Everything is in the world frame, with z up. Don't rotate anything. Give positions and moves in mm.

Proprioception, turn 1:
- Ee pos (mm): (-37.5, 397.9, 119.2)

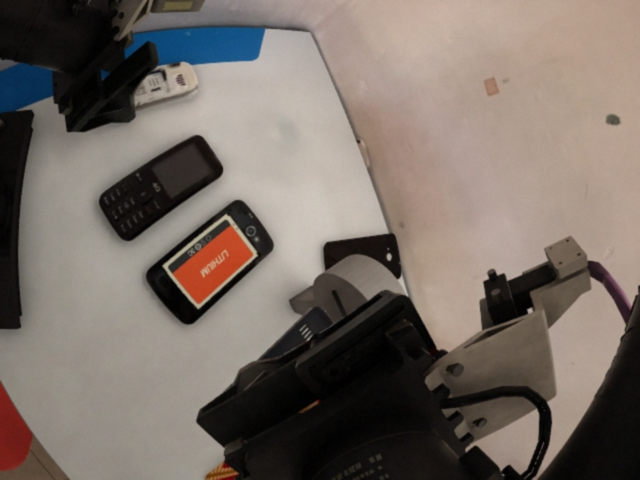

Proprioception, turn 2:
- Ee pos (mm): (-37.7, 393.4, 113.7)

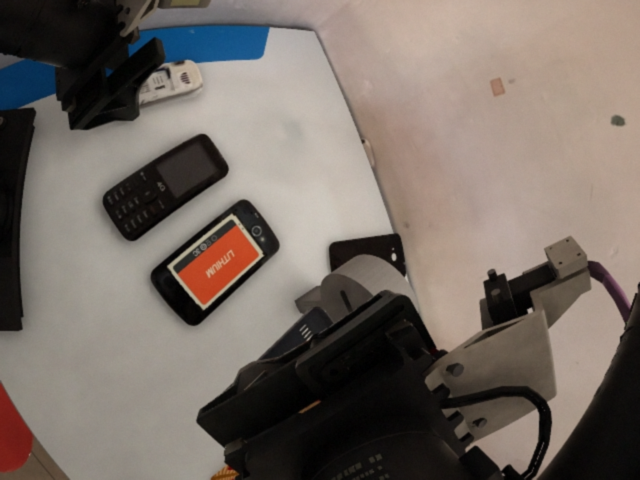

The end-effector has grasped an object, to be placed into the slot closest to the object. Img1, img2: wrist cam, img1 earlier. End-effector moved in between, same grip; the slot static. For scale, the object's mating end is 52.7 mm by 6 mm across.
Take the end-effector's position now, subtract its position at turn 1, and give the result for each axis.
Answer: (-0.2, -4.5, -5.5)
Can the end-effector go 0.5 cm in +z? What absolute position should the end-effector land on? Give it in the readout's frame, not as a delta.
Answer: (-37.7, 393.4, 118.7)
